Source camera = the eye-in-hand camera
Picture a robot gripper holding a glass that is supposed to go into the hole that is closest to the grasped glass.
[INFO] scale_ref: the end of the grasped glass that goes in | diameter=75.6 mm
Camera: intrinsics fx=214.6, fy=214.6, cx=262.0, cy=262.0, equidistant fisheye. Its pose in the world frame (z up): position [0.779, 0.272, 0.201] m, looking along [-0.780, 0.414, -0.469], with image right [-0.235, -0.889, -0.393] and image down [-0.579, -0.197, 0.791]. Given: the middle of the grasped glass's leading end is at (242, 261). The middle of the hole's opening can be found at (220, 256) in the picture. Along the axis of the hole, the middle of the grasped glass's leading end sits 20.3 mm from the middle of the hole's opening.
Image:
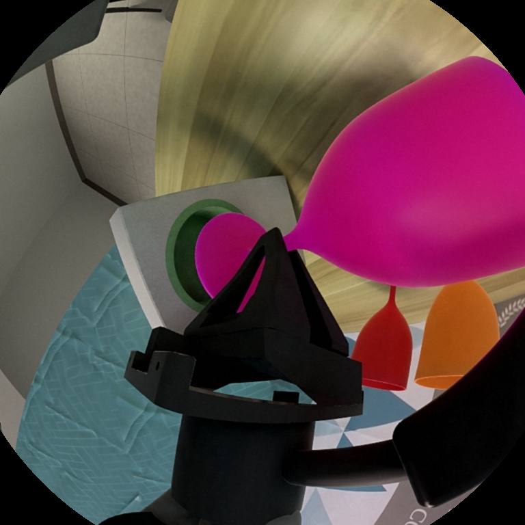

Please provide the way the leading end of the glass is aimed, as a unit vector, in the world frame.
[-0.55, 0.83, 0.10]
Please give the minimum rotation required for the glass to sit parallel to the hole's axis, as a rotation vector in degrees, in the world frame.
[-6, -2, -13]
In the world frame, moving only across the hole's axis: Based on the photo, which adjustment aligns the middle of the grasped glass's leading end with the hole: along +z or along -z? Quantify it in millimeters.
-z, 0.3 mm
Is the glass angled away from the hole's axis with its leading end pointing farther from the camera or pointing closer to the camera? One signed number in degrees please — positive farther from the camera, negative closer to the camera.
6
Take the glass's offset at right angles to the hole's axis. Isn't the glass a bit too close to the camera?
No
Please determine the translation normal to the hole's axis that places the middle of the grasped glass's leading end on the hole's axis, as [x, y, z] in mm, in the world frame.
[6.2, 2.3, -0.3]
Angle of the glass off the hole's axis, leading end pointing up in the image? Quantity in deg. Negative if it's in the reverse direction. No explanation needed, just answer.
-13
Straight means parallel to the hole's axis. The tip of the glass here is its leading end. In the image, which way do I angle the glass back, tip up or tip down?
Tip up
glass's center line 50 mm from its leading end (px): (294, 240)
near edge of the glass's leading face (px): (195, 265)
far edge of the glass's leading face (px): (277, 258)
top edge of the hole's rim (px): (218, 206)
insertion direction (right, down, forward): [-0.75, 0.02, 0.66]
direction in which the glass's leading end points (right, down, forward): [-0.65, 0.24, 0.72]
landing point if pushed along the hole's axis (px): (225, 262)
